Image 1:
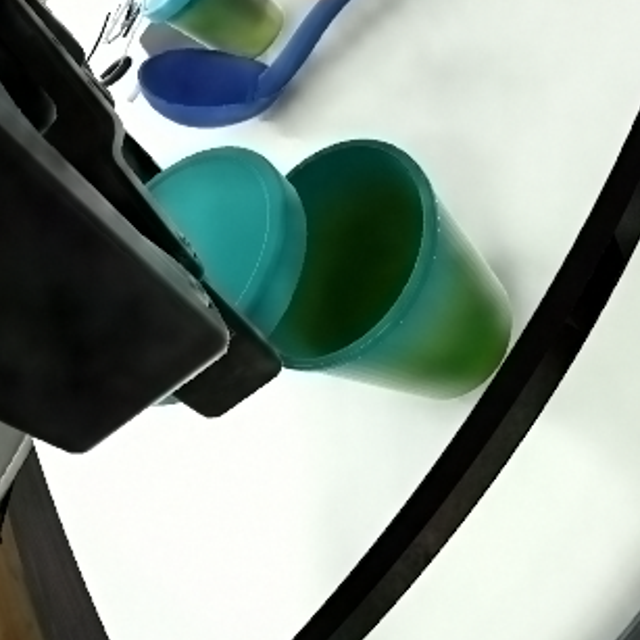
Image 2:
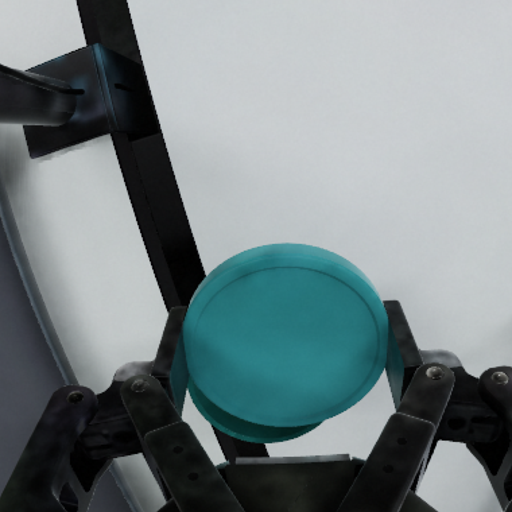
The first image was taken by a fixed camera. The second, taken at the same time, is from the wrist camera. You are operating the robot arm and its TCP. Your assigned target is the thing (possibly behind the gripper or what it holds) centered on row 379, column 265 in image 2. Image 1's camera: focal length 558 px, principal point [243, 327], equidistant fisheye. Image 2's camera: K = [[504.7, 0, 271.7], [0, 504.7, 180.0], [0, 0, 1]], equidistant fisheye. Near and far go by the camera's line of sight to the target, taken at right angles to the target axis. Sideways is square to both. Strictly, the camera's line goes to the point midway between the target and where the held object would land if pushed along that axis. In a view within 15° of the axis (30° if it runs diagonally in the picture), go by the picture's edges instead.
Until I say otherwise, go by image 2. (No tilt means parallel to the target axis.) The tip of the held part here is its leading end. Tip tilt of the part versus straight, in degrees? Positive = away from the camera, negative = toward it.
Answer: -10.0°
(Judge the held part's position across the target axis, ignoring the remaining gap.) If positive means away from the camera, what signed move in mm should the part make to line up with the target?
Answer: +28.0 mm
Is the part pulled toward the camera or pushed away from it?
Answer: pulled
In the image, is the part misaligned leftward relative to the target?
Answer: No
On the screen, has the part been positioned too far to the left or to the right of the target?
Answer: It has been positioned too far to the right.
